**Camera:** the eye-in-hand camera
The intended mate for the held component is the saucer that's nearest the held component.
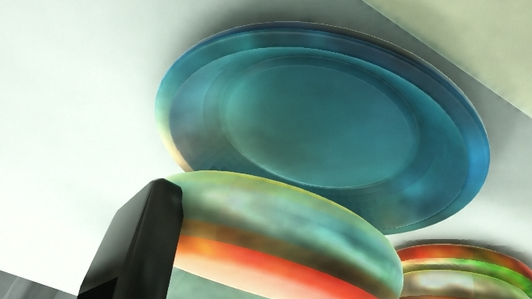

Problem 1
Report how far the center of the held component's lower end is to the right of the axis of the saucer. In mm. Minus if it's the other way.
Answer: -6

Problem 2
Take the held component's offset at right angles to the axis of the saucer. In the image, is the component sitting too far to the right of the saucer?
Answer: No

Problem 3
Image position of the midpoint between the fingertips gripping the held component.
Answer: (271, 234)

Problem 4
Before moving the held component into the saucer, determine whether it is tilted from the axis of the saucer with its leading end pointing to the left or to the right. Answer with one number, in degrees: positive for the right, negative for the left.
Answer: 1

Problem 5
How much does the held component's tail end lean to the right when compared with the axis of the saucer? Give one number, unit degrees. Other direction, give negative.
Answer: -1

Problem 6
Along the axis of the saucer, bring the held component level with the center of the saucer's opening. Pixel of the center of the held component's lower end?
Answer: (288, 169)

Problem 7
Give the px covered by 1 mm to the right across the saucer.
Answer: 3.2

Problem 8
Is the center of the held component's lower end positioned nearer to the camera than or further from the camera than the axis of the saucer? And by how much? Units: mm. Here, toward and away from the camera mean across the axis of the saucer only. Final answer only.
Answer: Further, 4 mm

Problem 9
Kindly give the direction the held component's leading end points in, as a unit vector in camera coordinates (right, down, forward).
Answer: [0.27, -0.87, 0.41]

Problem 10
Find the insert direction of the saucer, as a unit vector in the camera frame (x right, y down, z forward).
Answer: [0.24, -0.81, 0.54]

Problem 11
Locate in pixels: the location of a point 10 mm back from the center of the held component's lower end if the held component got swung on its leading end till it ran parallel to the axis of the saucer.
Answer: (268, 252)

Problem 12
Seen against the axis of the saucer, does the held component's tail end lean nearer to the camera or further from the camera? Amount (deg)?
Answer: Further, 8°

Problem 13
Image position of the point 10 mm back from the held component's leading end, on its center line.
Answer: (267, 253)

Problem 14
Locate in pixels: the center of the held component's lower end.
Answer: (275, 220)

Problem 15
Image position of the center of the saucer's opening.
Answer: (308, 166)

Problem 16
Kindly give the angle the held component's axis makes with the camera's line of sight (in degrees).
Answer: 73°

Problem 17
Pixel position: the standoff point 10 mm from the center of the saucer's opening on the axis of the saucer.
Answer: (302, 193)

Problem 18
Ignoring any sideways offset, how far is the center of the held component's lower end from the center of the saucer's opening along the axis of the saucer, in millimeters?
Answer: 19 mm
